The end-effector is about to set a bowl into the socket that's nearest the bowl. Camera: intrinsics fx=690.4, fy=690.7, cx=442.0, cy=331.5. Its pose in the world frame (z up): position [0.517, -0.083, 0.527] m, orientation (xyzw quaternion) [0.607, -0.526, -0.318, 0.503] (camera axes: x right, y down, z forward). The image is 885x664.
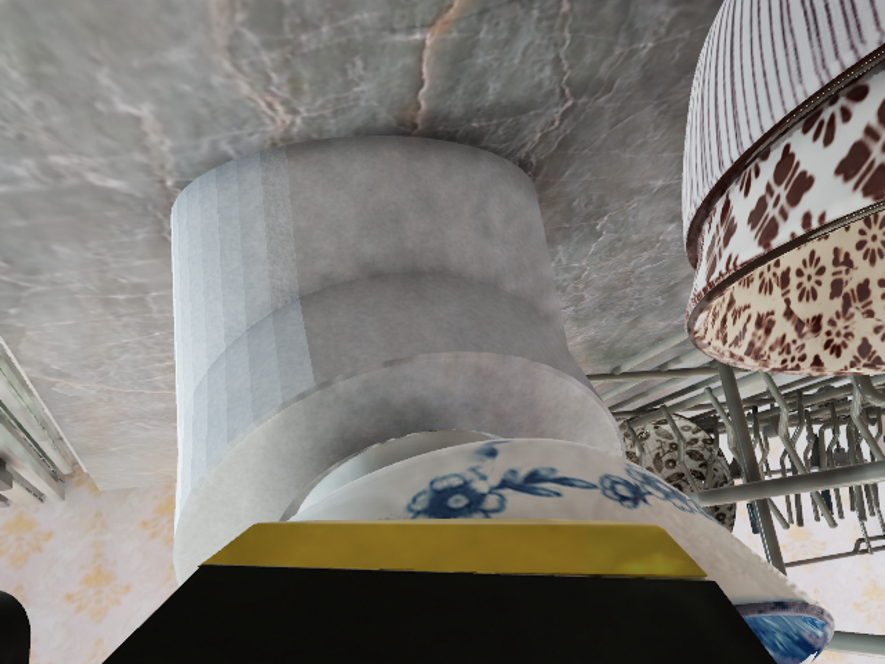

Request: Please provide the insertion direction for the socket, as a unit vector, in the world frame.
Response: [-0.59, 0.00, -0.80]
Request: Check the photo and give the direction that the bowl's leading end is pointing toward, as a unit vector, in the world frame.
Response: [-0.47, 0.08, -0.88]
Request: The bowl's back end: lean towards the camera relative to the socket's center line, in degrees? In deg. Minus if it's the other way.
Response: -9
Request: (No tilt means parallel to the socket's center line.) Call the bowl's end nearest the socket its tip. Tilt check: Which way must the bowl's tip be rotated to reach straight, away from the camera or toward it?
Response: The tip must be rotated 9° away from the camera.
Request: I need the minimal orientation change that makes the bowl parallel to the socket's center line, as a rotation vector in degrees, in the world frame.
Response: [-4, 8, 3]
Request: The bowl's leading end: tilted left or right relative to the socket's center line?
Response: Left
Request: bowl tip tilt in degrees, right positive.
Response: -2
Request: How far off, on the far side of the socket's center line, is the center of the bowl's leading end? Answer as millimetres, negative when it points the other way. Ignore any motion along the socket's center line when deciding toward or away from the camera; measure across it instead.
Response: -21
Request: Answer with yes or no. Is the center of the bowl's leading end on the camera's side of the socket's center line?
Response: Yes
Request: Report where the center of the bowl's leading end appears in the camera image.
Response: x=407, y=501
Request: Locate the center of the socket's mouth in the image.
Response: x=417, y=536
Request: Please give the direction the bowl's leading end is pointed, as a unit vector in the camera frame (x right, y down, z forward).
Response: [-0.32, -0.68, 0.66]
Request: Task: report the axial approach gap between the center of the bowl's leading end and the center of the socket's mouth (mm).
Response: 6
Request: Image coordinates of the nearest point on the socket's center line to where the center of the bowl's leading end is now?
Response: x=423, y=558
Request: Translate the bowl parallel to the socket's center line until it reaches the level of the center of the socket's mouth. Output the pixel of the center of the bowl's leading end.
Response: x=401, y=479
